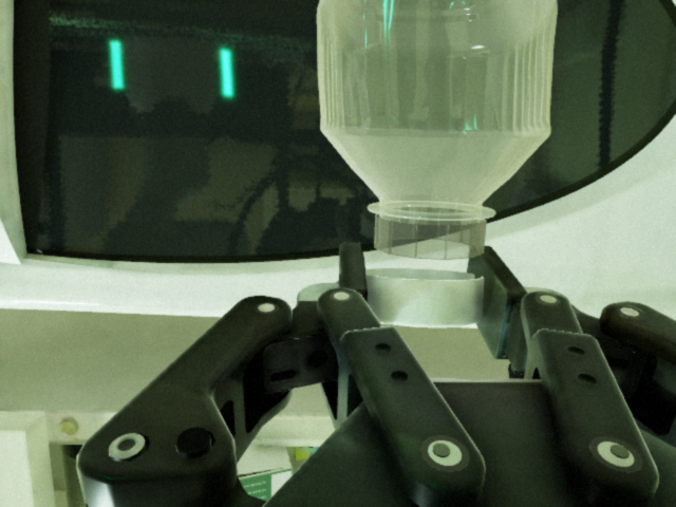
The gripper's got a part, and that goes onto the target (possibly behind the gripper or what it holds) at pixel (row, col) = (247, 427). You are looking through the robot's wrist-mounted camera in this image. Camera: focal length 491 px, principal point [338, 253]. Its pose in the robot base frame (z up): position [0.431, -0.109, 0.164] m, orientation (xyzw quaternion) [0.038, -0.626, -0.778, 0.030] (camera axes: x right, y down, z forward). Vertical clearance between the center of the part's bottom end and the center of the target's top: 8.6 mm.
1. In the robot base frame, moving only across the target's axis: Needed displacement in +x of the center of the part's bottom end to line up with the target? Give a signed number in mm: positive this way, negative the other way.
-2.1
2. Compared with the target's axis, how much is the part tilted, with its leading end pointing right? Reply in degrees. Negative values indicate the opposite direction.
-1.2
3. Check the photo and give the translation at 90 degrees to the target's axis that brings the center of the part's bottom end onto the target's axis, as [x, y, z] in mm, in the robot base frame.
[-2.1, -0.1, 0.0]
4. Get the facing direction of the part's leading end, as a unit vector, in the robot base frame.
[-0.02, 0.16, -0.99]
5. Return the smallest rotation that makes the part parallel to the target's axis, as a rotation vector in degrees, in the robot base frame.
[-9, -1, 0]
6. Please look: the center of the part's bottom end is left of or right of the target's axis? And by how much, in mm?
Left, 2.1 mm
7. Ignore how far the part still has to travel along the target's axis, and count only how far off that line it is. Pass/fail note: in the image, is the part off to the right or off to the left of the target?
Off to the left
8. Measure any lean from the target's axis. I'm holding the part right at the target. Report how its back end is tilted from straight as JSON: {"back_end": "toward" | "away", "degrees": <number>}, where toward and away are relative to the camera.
{"back_end": "toward", "degrees": 9.2}
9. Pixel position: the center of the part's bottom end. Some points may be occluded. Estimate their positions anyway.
[419, 273]
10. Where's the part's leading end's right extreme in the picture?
[484, 276]
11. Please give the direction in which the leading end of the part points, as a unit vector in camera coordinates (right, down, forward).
[0.03, -1.00, -0.05]
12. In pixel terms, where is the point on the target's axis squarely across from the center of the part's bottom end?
[426, 273]
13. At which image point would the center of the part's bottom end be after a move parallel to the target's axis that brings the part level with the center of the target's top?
[420, 247]
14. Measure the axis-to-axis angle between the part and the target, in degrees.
9.3 degrees
